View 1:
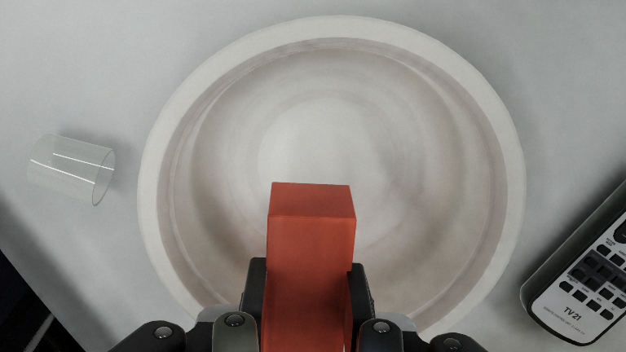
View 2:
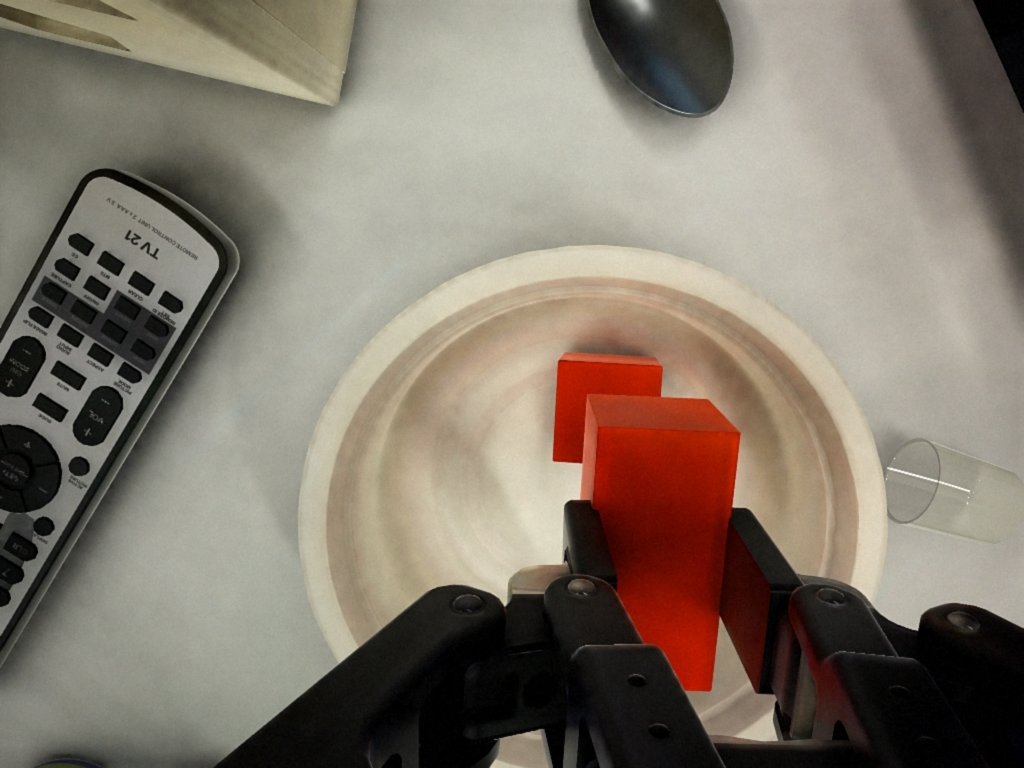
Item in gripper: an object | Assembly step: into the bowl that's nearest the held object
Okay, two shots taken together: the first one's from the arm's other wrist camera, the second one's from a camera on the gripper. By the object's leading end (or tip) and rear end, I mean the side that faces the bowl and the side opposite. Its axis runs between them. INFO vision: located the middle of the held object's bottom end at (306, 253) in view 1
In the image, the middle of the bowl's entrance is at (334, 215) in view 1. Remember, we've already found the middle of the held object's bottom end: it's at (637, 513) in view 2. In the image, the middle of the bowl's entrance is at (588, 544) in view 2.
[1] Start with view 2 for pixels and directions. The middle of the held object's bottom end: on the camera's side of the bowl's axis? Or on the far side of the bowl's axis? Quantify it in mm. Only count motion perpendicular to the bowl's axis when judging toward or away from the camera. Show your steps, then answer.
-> View 2: leading end at (637, 513), bowl at (588, 544)
View 1: leading end at (306, 253), bowl at (334, 215)
Let g be the gap along the axis, d the offset away from view 2's camera, and s the offset to the right in view 2
s ≈ 14.0 mm
In view 2 it looks -5.6 mm out along the axis: 0.4 g + 0.91 d - 0.08 s = -5.6
In view 1 it looks 12.8 mm out along the axis: 0.45 g - 0.89 d + 0.06 s = 12.8
Solving: g = 9.0 mm, d = -8.9 mm
Final answer: 8.9 mm to the camera's side

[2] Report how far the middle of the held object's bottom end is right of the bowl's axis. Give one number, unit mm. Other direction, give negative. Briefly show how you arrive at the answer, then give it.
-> Leading end at (637, 513), bowl at (588, 544)
Gap along the axis ≈ 8.8 mm
Pushed straight in, it lands at (633, 501)
Its miss has a component of 53.7 px right
Scale that way ≈ 3.82 px/mm
Offset = 53.7 / 3.82 = 14.1 mm
Final answer: 14.1

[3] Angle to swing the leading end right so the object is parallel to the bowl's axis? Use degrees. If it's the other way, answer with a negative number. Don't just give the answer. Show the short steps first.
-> Leading end at (637, 513)
20 mm back along its center line: (650, 547)
If it were straight, that would be at (649, 546)
The difference has a component of 1.2 px right
At about 4.5 px/mm, that's 1.2 / 4.5 = 0.3 mm
Its rear end leans asin(0.3 / 20) = 1° that way, so its leading end points left
Final answer: 1
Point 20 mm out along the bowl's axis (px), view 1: (338, 240)
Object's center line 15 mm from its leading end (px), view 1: (306, 273)
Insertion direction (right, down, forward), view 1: [-0.04, -0.38, 0.92]
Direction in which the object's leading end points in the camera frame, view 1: [-0.02, -0.37, 0.93]
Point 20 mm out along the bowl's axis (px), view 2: (594, 578)
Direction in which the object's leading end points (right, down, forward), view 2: [0.01, -0.22, 0.98]
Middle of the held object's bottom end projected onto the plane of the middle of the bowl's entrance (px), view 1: (305, 242)
